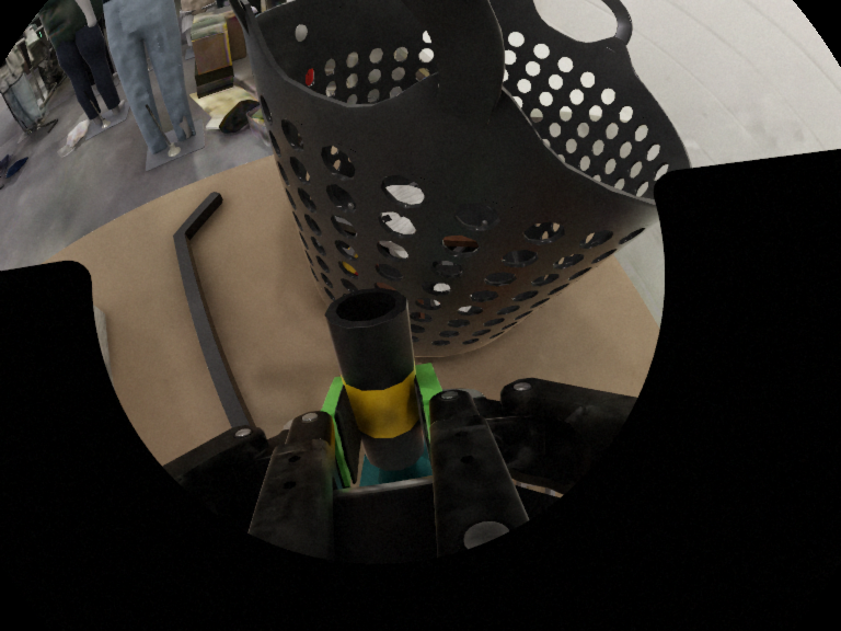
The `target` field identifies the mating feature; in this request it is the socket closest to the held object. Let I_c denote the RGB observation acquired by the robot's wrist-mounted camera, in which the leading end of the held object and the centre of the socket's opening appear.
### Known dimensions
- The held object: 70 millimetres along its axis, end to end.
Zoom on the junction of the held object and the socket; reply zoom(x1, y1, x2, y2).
zoom(240, 200, 580, 540)
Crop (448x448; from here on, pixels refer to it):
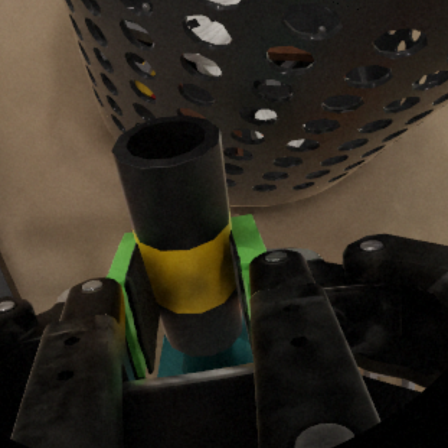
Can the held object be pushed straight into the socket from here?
Not yet. Move the held object 3.1 mm to the right and 3.0 mm nearer to the camera. Then push it straight in.
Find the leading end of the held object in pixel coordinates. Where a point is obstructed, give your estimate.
(203, 325)
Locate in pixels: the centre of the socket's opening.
(219, 362)
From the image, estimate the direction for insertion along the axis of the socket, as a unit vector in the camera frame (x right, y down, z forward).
[0.06, 0.87, 0.48]
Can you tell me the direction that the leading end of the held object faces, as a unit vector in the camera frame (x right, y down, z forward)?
[0.08, 0.87, 0.49]
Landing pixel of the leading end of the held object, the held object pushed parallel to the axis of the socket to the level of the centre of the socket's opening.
(209, 357)
